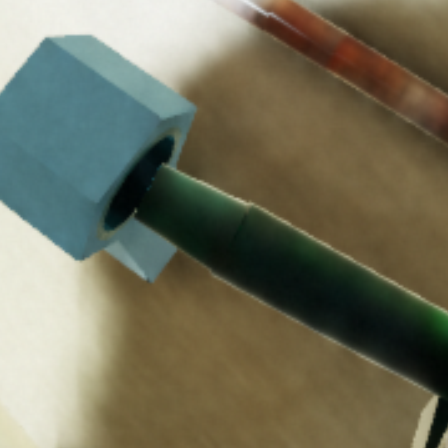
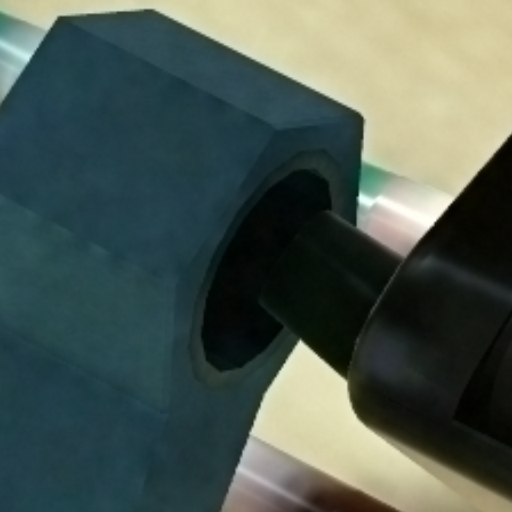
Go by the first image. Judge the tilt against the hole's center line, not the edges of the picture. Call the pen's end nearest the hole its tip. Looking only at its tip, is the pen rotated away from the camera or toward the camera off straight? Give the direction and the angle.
Toward the camera, 13°
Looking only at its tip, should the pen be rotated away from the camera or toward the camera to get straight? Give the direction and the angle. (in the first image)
Away from the camera, 13°
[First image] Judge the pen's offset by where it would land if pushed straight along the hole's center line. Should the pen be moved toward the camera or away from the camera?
away from the camera
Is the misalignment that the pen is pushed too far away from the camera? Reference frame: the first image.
No
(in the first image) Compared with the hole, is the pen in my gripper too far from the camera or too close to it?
It's too close to the camera.
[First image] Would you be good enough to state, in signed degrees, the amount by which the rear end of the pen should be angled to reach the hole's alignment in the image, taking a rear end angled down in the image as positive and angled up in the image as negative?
+6°
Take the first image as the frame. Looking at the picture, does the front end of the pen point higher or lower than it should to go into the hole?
lower
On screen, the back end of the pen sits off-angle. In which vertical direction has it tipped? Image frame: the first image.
Up
